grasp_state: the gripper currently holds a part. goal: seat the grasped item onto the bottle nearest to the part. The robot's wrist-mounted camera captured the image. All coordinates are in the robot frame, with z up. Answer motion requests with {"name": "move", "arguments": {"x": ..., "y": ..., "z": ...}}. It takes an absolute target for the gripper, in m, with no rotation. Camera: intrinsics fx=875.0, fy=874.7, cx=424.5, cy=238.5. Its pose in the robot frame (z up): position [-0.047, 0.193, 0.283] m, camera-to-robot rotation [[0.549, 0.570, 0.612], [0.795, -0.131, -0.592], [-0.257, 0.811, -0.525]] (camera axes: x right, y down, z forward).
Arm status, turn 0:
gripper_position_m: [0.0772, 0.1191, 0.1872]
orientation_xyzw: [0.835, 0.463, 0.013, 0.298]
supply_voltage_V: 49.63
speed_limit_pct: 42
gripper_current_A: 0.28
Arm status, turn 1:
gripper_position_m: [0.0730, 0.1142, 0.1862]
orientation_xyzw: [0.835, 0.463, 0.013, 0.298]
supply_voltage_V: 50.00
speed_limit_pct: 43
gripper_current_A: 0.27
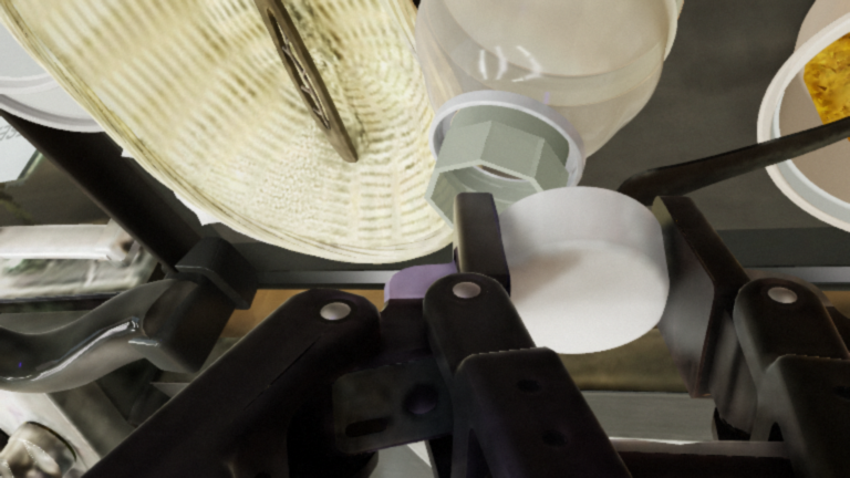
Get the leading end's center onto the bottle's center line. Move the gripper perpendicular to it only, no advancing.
{"name": "move", "arguments": {"x": 0.0671, "y": 0.0967, "z": 0.1862}}
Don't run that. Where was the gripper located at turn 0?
[0.0772, 0.1191, 0.1872]
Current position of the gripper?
[0.0730, 0.1142, 0.1862]
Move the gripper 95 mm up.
{"name": "move", "arguments": {"x": 0.0730, "y": 0.1142, "z": 0.2812}}
